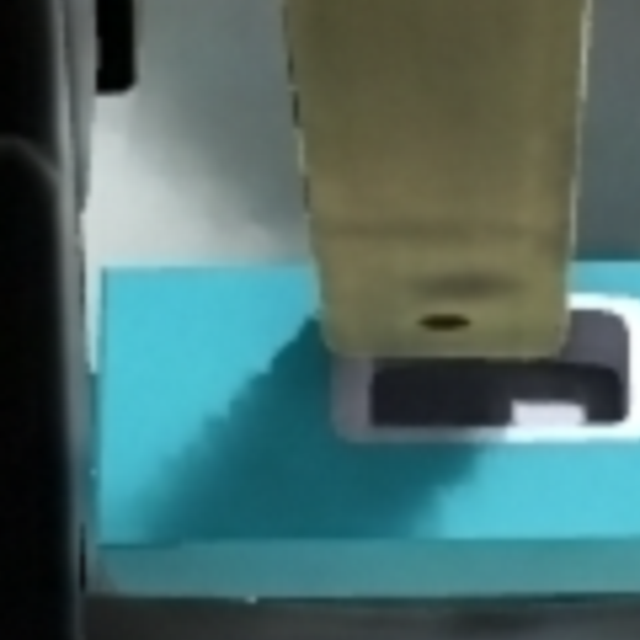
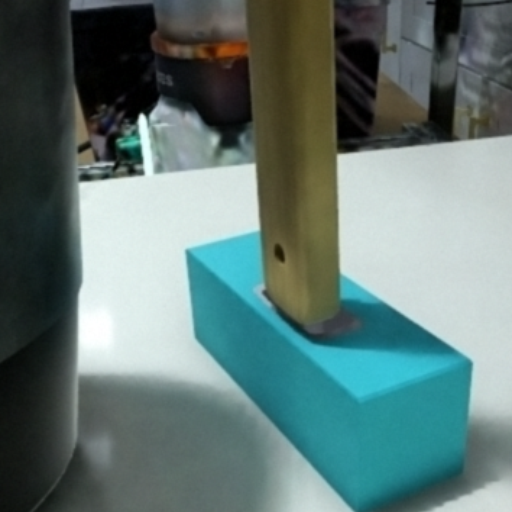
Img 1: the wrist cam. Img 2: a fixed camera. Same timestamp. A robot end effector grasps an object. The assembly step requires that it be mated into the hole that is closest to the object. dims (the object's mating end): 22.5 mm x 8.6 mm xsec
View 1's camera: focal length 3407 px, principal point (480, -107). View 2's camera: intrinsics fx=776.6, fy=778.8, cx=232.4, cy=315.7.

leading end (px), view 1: (445, 319)
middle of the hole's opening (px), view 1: (495, 366)
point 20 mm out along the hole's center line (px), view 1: (494, 312)
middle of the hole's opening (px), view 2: (304, 306)
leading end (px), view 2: (299, 308)
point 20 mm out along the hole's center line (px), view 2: (301, 224)
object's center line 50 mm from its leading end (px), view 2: (286, 76)
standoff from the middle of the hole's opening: 2.5 mm
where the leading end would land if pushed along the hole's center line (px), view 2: (299, 318)
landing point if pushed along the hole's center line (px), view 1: (445, 326)

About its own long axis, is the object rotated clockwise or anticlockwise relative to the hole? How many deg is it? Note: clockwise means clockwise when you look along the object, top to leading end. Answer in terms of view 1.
clockwise, 1°

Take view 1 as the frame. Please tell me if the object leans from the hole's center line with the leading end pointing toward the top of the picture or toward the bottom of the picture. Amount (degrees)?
down, 1°

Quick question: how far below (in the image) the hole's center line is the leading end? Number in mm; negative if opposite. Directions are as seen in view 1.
-3.8

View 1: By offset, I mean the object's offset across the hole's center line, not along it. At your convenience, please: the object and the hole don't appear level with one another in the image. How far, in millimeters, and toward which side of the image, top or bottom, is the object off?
Toward the top, 3.8 mm

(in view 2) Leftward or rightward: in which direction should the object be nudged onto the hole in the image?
Rightward

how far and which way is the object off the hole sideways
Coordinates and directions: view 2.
1.1 mm left

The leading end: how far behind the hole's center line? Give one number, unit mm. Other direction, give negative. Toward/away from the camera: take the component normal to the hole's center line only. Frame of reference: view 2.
-6.0
